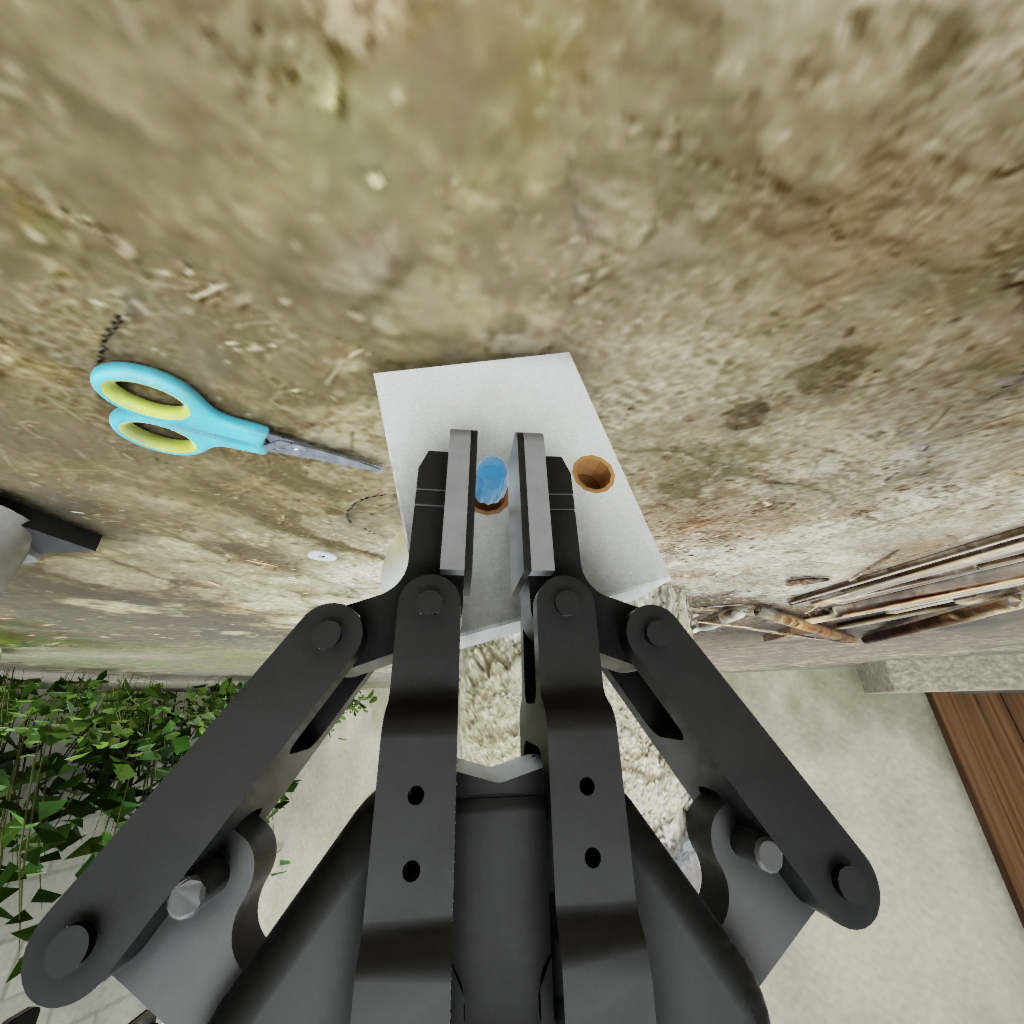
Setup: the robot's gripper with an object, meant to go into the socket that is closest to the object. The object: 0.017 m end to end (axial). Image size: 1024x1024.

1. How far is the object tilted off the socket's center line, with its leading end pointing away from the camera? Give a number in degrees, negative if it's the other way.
10

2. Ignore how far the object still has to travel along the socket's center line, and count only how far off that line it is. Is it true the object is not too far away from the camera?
No

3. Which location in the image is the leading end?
[488, 487]

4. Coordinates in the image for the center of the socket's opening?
[487, 493]

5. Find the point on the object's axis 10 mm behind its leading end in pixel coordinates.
[490, 477]

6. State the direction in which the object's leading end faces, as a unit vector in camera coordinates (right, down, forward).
[-0.13, 0.26, 0.96]

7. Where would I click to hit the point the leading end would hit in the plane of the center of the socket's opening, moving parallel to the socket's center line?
[487, 492]

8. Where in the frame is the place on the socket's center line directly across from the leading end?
[488, 489]
